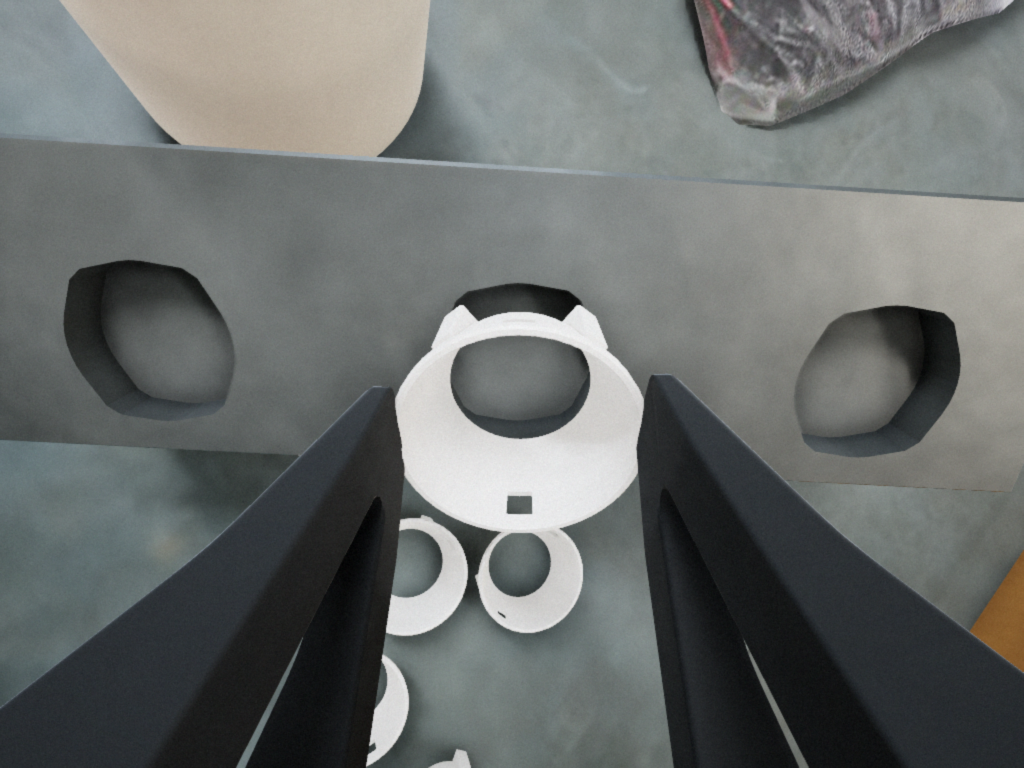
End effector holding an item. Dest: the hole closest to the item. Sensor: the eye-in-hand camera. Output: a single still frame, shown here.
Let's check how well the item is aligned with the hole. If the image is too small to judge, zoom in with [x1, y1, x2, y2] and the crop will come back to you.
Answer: [360, 140, 700, 480]
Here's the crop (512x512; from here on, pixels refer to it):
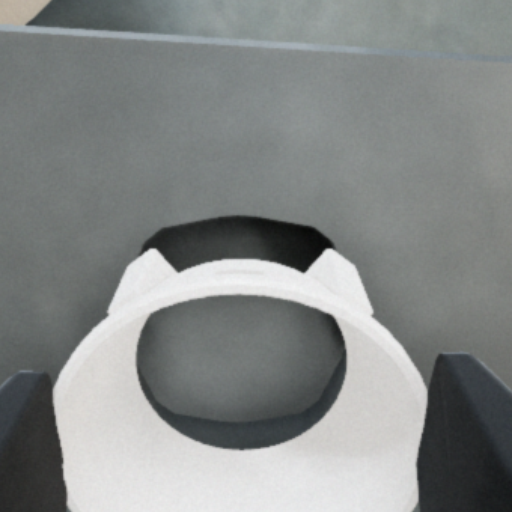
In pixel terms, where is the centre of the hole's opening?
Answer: (238, 339)
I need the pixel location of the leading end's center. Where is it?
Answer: (241, 366)
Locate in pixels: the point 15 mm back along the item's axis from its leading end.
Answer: (239, 442)
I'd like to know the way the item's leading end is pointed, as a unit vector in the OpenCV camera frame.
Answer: [0.02, -0.52, 0.85]
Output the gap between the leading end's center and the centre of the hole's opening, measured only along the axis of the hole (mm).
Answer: 19 mm
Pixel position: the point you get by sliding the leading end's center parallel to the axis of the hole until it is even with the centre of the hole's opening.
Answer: (239, 319)
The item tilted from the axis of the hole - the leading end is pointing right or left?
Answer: right
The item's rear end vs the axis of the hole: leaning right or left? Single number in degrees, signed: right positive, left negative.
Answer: -2
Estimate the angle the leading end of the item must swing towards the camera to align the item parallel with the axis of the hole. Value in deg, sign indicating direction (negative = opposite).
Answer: -11
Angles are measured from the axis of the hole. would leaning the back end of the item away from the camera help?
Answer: no
